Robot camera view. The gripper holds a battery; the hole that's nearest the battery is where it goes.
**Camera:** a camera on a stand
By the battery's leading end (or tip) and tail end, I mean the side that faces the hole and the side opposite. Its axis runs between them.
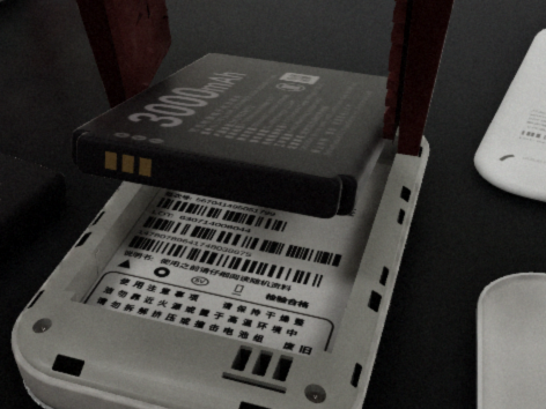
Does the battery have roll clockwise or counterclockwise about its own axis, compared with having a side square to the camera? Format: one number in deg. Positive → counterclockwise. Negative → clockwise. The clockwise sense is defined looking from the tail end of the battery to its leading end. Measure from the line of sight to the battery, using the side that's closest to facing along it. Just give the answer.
-14
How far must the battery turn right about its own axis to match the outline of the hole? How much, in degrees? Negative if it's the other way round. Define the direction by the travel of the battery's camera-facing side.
0
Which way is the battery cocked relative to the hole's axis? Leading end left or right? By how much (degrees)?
Left, 4°
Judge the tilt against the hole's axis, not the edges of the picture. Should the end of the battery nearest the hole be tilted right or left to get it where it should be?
right
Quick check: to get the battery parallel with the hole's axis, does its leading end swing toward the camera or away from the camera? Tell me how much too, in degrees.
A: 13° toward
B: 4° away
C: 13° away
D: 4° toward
C
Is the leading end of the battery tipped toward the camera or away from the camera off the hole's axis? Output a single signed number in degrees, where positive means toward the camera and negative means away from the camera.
13
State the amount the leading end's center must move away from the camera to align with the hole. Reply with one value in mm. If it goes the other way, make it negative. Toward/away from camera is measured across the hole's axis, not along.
-4.7
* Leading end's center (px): (260, 134)
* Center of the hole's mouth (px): (251, 208)
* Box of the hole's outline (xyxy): [55, 105, 403, 365]
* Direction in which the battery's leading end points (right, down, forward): [-0.07, 0.90, 0.42]
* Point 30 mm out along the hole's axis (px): (255, 73)
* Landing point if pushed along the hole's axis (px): (258, 195)
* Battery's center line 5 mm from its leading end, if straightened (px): (261, 112)
